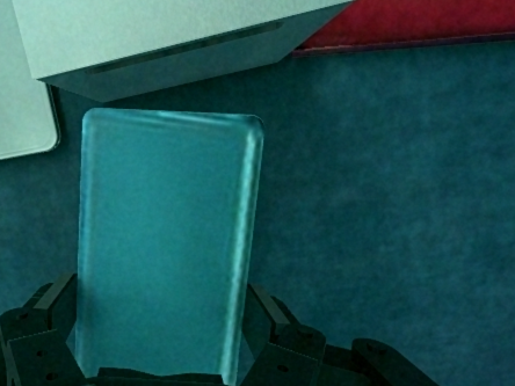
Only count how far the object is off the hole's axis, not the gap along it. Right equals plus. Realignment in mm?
8 mm
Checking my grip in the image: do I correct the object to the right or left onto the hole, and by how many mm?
Right, 8 mm
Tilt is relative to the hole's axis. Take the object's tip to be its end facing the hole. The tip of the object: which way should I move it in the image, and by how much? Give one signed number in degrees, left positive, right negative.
13°
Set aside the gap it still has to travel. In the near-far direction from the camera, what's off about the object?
It's too far from the camera.
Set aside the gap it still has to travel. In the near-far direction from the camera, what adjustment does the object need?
Move it nearer the camera.
